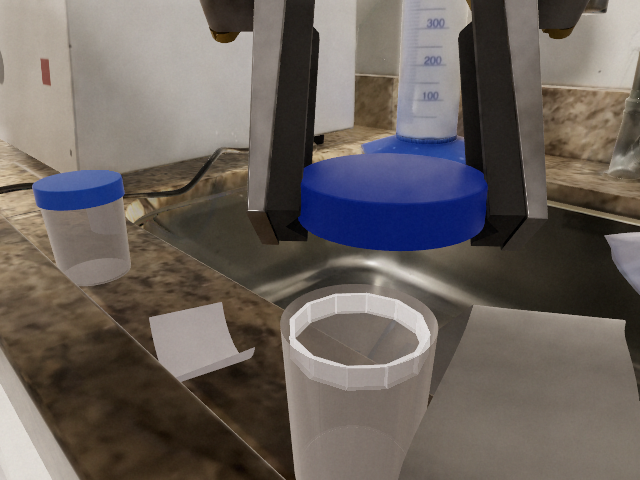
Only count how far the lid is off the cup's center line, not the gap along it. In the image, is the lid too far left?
No

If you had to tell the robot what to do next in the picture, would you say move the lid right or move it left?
I'd say move it left.

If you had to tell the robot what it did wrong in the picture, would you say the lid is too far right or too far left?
I'd say it's too far right.

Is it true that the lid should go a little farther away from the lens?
Yes

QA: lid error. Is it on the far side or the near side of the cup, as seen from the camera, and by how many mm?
Near side, 2.0 mm

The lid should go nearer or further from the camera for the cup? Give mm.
Further, 2.0 mm.
